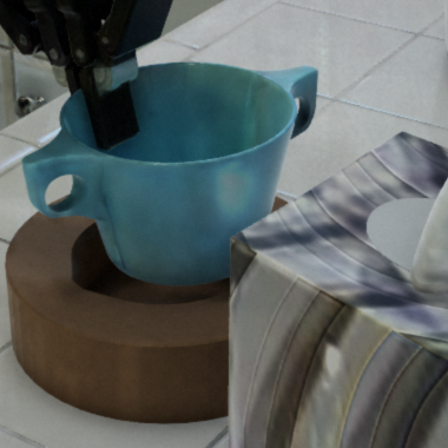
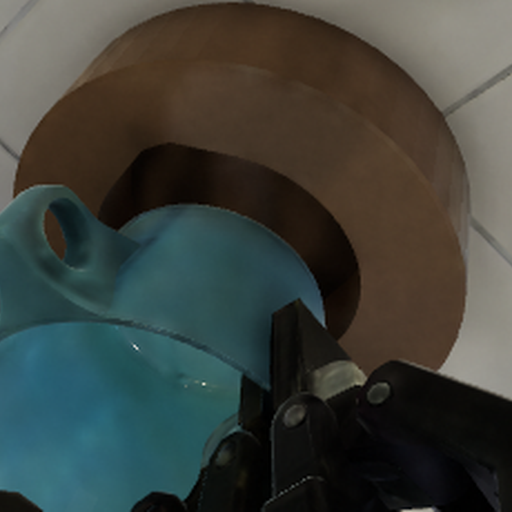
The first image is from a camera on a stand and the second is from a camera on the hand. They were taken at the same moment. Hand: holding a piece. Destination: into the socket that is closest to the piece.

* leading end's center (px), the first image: (184,246)
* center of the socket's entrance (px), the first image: (165,251)
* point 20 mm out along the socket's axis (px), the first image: (164,211)
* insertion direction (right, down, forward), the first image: [0.04, 0.89, 0.45]
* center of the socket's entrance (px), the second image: (222,267)
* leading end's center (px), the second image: (212,292)
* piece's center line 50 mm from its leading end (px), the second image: (159,423)
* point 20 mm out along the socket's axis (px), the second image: (202,313)
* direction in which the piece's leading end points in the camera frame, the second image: [0.29, -0.46, 0.84]
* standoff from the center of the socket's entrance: 3.0 mm
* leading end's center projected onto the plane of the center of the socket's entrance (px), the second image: (215,285)
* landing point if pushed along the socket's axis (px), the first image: (184,252)
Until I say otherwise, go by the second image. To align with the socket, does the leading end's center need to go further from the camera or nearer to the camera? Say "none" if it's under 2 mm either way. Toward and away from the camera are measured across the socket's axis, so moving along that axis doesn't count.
nearer
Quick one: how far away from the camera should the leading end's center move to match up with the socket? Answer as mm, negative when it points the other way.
-8.0
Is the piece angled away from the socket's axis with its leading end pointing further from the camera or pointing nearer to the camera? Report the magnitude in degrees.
further, 1°
